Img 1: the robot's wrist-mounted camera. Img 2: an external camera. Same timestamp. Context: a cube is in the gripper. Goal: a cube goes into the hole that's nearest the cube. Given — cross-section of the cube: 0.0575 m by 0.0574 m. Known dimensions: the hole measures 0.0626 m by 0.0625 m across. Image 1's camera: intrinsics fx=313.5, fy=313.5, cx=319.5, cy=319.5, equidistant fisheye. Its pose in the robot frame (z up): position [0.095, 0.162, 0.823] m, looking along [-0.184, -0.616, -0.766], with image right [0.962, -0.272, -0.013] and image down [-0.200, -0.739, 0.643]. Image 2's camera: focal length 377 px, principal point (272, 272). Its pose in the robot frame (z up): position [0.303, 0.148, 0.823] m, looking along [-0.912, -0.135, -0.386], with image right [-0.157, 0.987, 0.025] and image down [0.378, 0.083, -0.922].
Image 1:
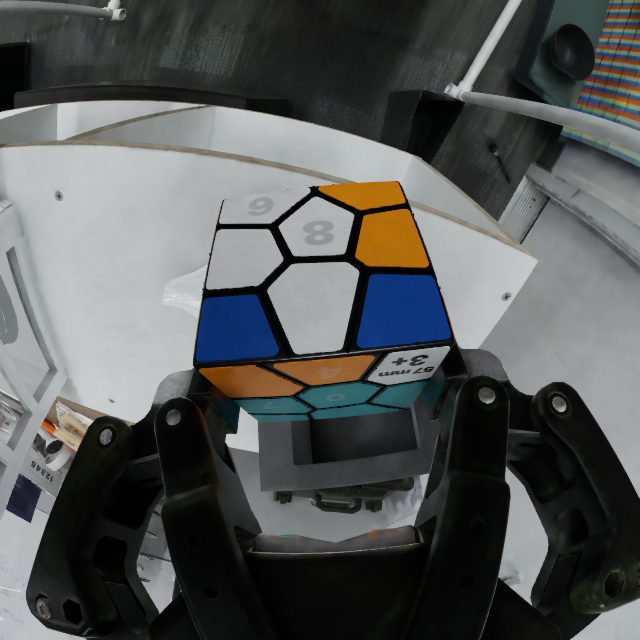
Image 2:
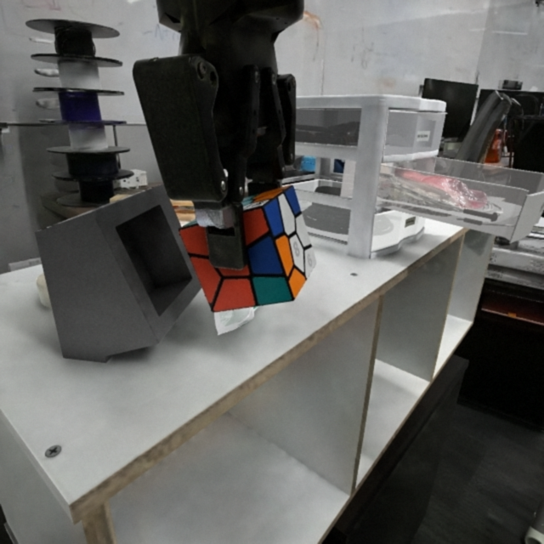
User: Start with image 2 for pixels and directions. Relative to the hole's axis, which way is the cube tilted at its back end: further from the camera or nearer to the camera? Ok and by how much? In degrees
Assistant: Nearer, 10.2°
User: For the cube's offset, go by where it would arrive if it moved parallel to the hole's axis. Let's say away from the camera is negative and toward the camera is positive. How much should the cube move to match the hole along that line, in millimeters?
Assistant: +2 mm
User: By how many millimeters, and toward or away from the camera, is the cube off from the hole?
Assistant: 2 mm away from the camera.
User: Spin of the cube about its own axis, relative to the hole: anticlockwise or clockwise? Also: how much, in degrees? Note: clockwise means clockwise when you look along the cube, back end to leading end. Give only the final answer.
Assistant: Clockwise, 1.3°
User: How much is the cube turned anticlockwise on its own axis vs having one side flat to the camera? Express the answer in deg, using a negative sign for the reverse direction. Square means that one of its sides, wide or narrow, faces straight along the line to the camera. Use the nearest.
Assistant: 14.6
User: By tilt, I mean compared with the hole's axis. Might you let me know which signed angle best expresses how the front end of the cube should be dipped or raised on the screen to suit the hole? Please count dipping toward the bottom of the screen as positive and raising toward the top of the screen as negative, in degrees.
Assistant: +2.7°
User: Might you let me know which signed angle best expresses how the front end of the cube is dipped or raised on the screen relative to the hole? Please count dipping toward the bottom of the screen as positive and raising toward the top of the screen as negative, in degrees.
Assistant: -2.7°
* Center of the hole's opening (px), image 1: (348, 397)
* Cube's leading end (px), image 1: (327, 348)
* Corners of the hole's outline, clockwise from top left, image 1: (287, 352), (398, 330), (421, 448), (293, 465)
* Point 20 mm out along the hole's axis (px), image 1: (340, 386)
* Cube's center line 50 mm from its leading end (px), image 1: (317, 269)
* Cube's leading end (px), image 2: (216, 256)
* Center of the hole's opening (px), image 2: (159, 256)
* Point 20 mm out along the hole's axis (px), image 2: (184, 249)
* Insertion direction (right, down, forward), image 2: [-0.93, 0.25, 0.26]
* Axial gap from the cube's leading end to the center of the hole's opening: 0.039 m
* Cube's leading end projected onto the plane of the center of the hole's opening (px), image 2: (165, 270)
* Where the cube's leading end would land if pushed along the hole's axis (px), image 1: (345, 378)
